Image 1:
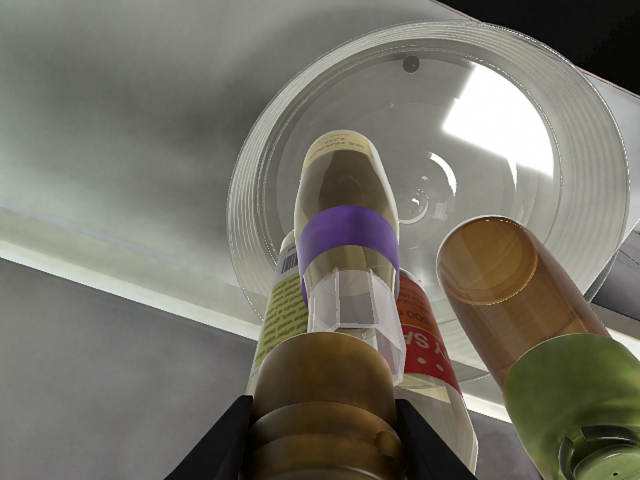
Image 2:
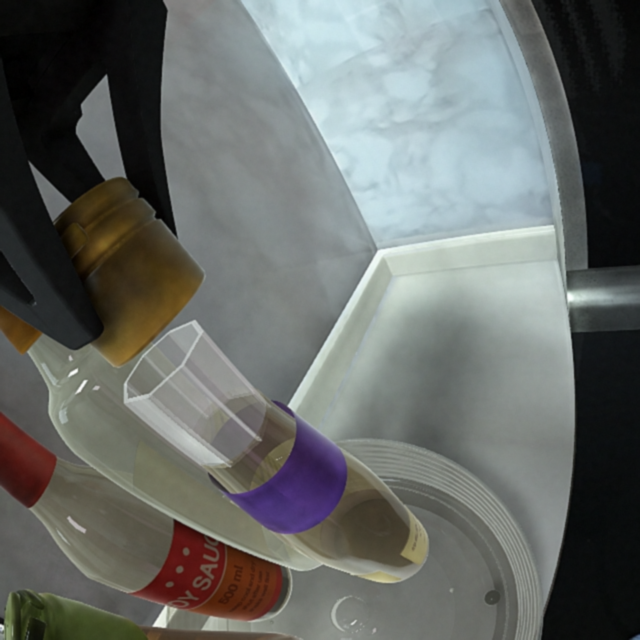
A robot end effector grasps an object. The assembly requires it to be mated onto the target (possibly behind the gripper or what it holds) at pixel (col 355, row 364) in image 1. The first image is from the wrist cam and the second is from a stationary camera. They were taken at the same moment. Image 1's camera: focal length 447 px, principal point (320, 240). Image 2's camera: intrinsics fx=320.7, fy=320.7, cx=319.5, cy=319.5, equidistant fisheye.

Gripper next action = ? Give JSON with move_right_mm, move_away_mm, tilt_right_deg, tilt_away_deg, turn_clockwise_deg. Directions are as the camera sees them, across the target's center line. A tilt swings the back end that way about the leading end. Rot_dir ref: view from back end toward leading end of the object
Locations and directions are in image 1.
{"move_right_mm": 7.9, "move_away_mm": 1.0, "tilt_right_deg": 1, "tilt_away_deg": -6, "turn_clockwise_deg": 0}
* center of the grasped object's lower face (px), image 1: (325, 379)
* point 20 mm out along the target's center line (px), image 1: (358, 423)
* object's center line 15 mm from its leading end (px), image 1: (323, 431)
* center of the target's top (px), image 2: (159, 359)
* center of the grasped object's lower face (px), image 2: (158, 318)
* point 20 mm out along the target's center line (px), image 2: (106, 298)
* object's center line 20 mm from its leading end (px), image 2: (106, 261)
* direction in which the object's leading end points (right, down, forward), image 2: [0.55, 0.70, 0.46]
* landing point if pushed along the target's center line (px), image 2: (174, 337)
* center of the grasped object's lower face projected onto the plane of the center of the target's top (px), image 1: (325, 361)
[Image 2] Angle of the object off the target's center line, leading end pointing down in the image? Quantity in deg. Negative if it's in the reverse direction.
-4
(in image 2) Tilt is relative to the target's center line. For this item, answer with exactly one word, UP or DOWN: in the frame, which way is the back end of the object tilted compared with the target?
DOWN
